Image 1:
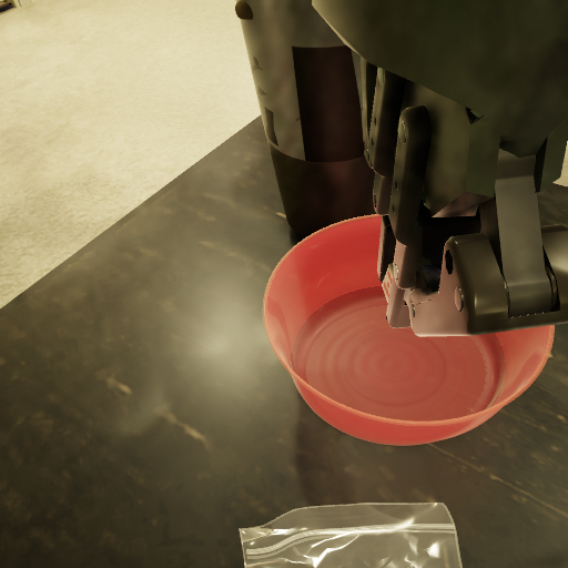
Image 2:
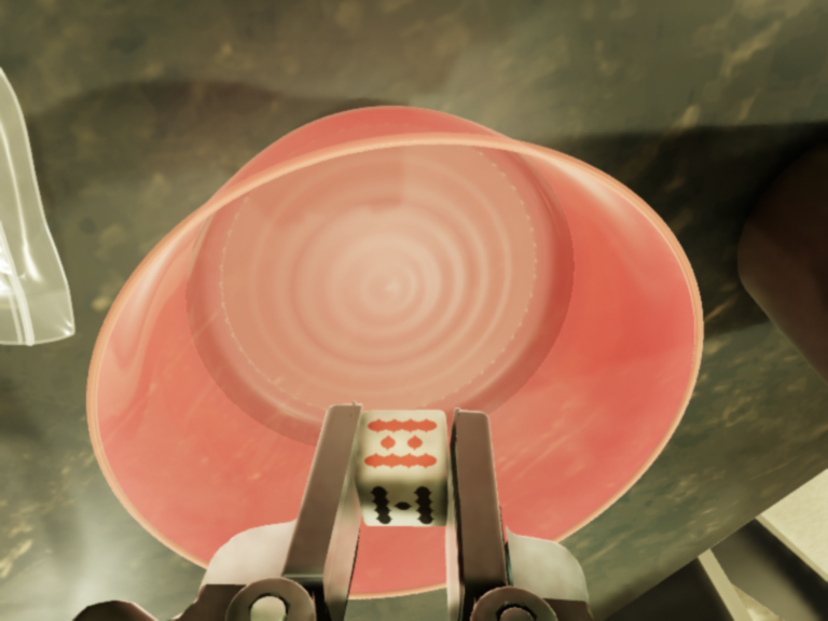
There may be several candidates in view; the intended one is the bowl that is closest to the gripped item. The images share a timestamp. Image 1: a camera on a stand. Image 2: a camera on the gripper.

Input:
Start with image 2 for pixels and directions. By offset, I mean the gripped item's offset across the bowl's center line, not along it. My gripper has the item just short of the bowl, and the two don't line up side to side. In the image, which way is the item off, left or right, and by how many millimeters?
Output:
Left, 1.7 mm
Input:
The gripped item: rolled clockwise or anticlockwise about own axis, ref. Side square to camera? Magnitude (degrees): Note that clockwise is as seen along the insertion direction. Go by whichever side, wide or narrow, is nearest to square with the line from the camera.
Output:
Anticlockwise, 6 degrees
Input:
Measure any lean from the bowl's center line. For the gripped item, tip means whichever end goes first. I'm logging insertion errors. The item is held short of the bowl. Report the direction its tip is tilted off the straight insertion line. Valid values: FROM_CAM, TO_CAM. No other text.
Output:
TO_CAM
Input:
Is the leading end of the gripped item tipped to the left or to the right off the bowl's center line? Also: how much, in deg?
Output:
Right, 13 degrees
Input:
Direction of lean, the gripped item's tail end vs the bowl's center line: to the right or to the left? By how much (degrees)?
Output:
Left, 13 degrees
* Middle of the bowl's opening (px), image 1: (402, 300)
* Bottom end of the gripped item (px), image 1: (404, 298)
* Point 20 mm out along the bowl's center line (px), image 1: (406, 265)
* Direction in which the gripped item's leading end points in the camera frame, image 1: [-0.08, 0.56, 0.82]
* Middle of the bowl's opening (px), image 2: (412, 421)
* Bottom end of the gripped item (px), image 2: (406, 433)
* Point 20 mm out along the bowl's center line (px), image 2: (431, 502)
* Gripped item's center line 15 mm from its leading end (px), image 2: (402, 501)
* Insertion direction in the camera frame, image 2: [-0.17, -0.58, 0.80]
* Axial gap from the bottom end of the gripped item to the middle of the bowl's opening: 0.30 cm
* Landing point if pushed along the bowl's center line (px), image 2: (403, 422)
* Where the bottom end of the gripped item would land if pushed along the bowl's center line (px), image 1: (403, 303)
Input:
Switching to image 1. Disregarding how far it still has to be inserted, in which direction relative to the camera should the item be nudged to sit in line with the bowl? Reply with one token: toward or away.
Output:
away
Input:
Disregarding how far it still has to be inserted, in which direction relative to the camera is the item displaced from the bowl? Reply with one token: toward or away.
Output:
toward
